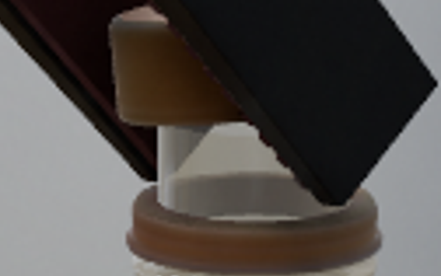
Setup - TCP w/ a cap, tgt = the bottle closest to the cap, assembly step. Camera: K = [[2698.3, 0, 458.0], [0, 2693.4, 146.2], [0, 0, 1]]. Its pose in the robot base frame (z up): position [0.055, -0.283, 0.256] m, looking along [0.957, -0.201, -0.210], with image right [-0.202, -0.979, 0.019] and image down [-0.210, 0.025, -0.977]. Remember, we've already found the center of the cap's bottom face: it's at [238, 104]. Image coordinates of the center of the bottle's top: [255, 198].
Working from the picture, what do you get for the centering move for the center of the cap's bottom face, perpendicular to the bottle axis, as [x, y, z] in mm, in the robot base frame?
[-3.7, -1.9, 0.0]
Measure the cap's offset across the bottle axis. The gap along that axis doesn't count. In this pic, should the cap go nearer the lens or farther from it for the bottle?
Nearer
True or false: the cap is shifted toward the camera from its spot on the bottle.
False
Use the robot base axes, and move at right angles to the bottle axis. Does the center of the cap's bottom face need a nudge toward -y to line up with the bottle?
Yes
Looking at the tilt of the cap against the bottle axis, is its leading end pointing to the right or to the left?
Right
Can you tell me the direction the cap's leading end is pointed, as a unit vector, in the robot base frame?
[-0.06, -0.11, -0.99]
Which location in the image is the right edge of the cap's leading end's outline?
[356, 91]
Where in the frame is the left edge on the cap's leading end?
[118, 117]
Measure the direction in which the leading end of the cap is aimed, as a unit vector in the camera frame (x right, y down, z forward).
[0.10, 0.98, 0.17]
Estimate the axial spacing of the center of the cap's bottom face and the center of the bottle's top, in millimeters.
12.3 mm
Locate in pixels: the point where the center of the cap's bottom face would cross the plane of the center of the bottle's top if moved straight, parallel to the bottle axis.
[237, 192]
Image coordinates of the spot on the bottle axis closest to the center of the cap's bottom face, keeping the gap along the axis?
[255, 109]
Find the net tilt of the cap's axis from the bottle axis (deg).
7.0°
